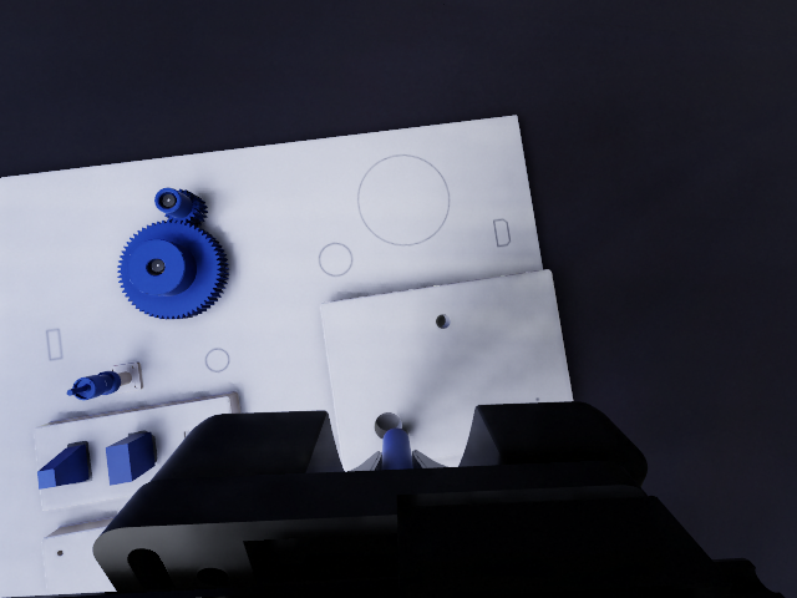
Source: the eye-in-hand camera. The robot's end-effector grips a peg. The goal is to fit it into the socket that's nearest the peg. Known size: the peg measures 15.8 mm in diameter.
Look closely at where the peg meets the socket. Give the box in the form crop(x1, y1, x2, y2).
crop(350, 370, 480, 500)
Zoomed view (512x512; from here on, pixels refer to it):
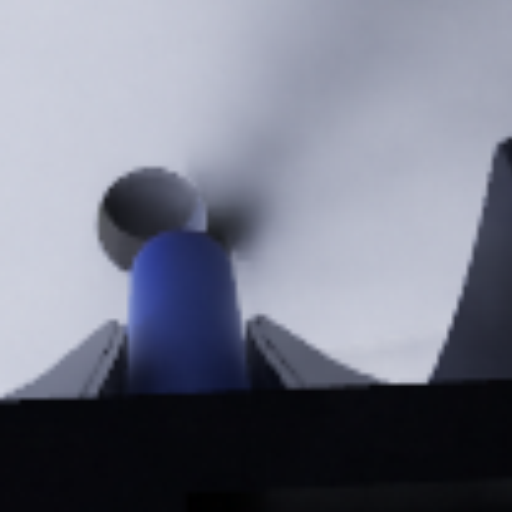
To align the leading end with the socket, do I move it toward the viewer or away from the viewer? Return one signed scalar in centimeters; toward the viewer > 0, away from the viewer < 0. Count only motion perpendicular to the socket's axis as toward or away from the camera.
0.60
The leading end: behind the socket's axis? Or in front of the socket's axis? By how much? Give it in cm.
behind, 0.60 cm
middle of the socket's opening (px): (151, 222)
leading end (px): (182, 280)
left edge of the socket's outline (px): (96, 226)
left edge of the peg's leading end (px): (129, 284)
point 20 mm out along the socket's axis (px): (151, 282)
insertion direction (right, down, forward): [-0.04, 0.04, 1.00]
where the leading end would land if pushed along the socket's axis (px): (180, 259)
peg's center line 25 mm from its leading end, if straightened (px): (188, 371)
